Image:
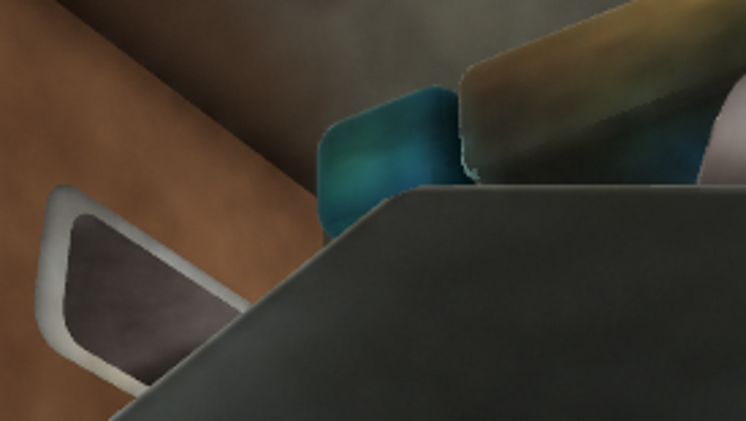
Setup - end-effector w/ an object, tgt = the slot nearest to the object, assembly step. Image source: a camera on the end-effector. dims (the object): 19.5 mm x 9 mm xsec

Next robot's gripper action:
Turn the object 4° clockwise, as seen from its back end. Then guide it straight in.
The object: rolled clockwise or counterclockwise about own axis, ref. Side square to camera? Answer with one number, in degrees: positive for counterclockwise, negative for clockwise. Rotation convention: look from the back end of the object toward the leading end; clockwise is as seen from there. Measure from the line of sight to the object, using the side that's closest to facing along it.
-33
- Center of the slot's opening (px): (168, 330)
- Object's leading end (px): (385, 234)
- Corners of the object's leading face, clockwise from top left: (302, 123), (456, 231), (462, 338), (302, 237)
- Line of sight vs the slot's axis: 57°
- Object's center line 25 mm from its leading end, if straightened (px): (706, 97)
